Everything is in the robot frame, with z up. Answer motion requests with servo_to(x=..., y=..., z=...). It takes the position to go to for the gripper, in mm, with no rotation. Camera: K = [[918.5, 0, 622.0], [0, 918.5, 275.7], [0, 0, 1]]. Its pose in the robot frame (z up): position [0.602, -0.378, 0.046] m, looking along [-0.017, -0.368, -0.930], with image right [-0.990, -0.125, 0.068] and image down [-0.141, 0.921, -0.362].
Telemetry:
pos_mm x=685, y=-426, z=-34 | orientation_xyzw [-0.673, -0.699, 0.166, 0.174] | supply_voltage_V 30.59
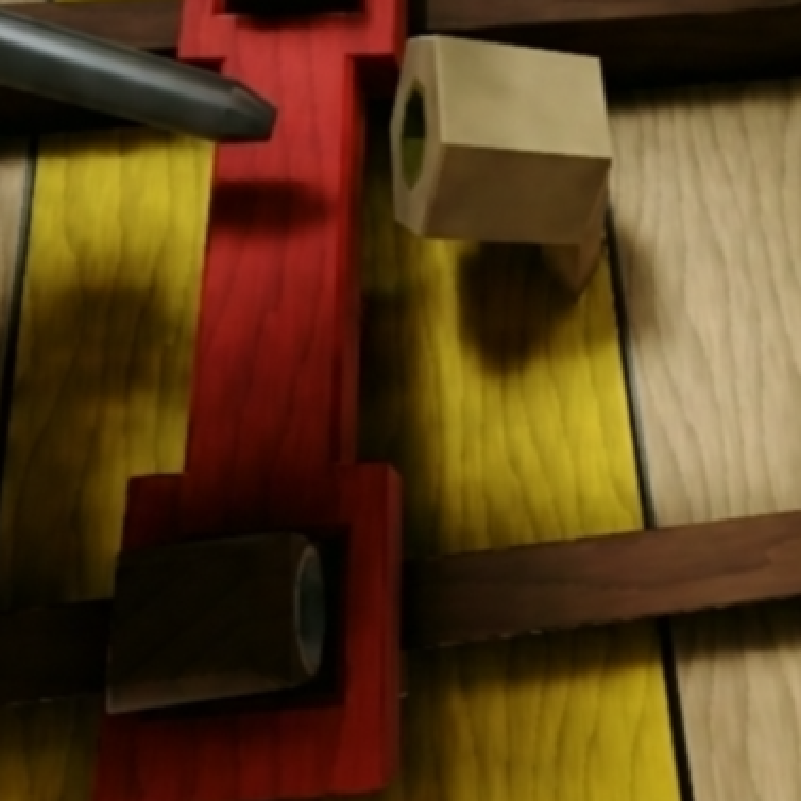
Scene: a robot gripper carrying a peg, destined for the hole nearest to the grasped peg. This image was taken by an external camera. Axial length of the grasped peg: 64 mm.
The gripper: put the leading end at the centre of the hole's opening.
servo_to(x=672, y=-432, z=-42)

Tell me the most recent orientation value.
[-0.673, -0.699, 0.166, 0.174]

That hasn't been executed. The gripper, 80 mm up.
servo_to(x=685, y=-426, z=46)
